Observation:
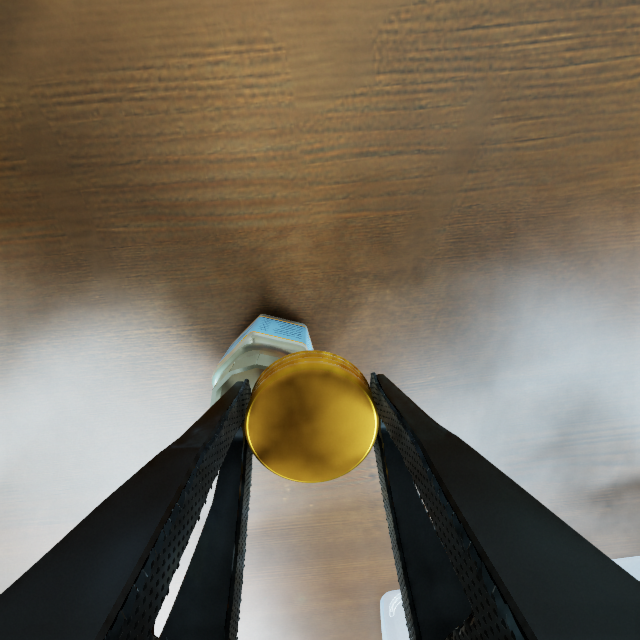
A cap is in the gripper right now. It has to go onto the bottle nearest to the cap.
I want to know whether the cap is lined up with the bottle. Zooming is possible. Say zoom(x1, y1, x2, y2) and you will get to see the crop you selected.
zoom(120, 200, 440, 520)
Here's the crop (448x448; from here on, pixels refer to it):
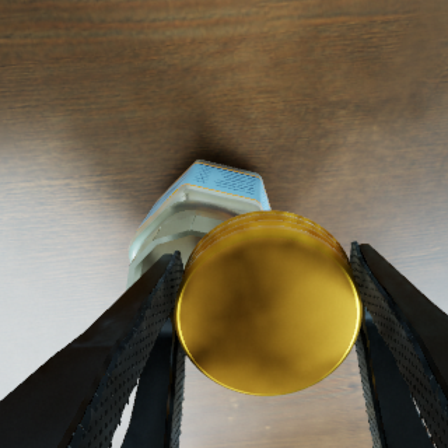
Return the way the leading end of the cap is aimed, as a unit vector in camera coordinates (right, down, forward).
[-0.04, -0.23, 0.97]
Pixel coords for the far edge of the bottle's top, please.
(190, 350)
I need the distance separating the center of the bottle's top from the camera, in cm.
10.6 cm
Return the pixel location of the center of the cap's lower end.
(268, 290)
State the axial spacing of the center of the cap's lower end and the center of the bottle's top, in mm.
4 mm
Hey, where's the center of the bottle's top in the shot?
(196, 293)
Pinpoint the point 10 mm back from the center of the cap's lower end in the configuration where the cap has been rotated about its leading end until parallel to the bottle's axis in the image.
(268, 318)
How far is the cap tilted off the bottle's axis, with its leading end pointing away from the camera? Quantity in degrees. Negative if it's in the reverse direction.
+4
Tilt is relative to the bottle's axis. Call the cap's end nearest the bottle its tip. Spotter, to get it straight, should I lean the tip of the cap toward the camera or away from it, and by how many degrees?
Toward the camera, 4°
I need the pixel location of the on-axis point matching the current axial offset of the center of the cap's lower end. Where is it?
(193, 304)
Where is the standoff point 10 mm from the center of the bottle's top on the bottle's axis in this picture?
(189, 320)
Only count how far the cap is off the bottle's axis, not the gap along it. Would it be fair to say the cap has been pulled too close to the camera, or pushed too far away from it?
pulled
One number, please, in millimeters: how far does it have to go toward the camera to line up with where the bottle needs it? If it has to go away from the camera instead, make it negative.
-6 mm
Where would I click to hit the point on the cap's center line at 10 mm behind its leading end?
(269, 315)
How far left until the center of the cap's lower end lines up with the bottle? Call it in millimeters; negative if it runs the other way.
+17
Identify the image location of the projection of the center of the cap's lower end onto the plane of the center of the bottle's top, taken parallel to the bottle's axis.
(268, 280)
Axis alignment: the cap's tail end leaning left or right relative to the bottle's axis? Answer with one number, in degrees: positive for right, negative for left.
-1
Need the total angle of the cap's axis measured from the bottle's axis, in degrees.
4°
